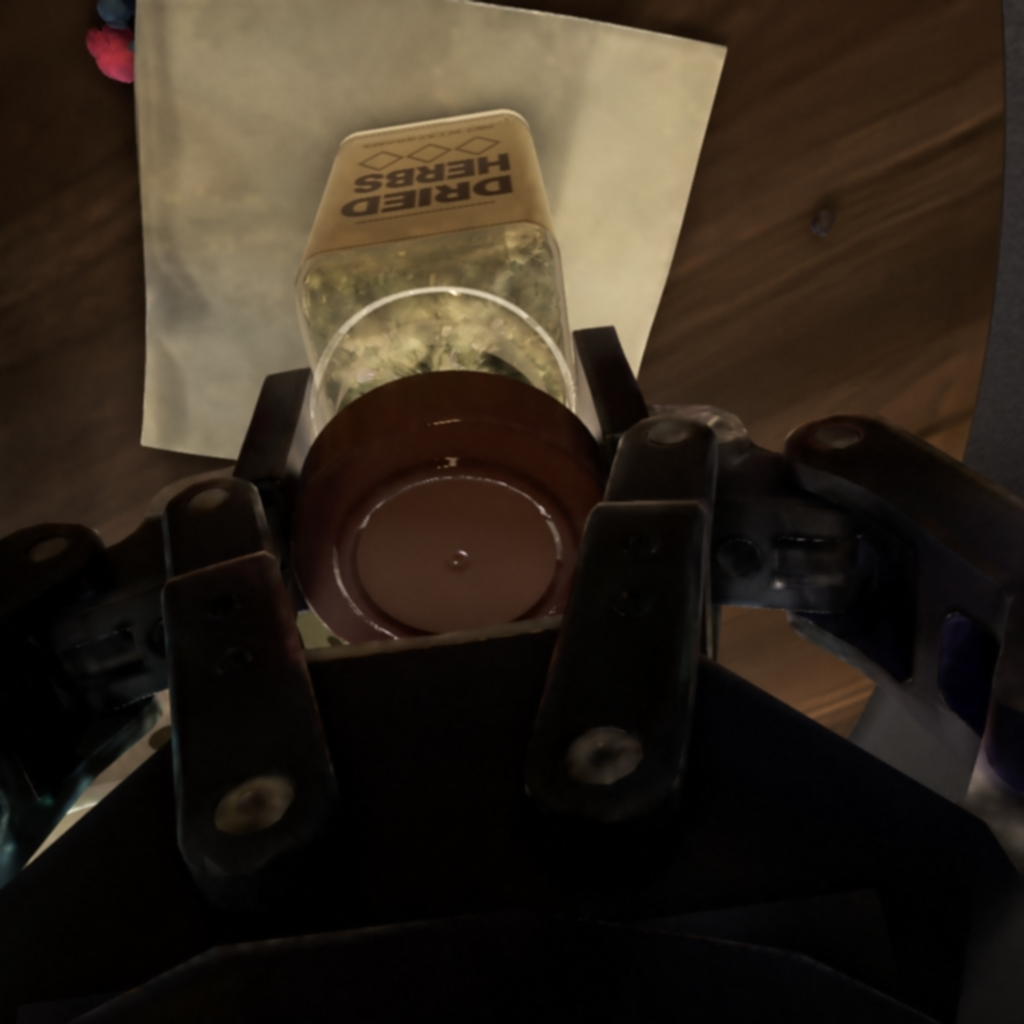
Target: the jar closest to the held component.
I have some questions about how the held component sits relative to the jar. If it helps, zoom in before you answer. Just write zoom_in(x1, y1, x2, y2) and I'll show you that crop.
zoom_in(260, 130, 840, 710)
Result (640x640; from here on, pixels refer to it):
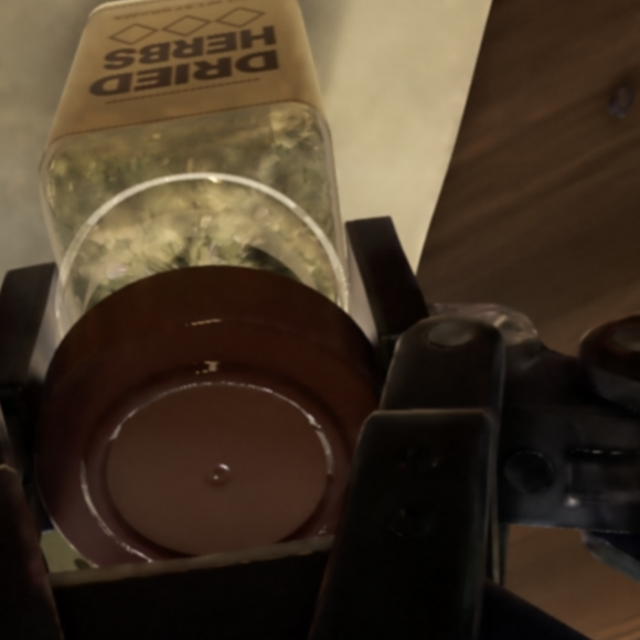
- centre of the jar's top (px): (203, 348)
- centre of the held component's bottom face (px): (216, 415)
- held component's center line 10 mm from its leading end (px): (217, 463)
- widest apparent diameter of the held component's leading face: 346 px
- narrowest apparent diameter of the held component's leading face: 277 px
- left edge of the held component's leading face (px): (42, 417)
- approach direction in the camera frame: [-0.05, -0.56, 0.83]
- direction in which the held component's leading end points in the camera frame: [-0.06, -0.59, 0.80]
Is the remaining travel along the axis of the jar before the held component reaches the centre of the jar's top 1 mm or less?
no
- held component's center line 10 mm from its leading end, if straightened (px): (216, 460)
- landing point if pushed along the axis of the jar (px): (216, 394)
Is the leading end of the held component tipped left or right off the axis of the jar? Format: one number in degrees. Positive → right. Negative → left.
-0.6
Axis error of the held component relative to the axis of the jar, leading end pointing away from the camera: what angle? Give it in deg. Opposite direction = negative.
-2.3
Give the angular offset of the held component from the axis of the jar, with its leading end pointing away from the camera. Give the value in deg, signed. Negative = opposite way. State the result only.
-2.3
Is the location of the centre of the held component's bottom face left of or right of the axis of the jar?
right
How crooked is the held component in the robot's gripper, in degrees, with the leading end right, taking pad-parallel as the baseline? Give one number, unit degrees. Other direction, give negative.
0.8
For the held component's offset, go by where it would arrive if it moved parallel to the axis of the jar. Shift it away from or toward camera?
Toward
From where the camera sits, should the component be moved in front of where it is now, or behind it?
in front
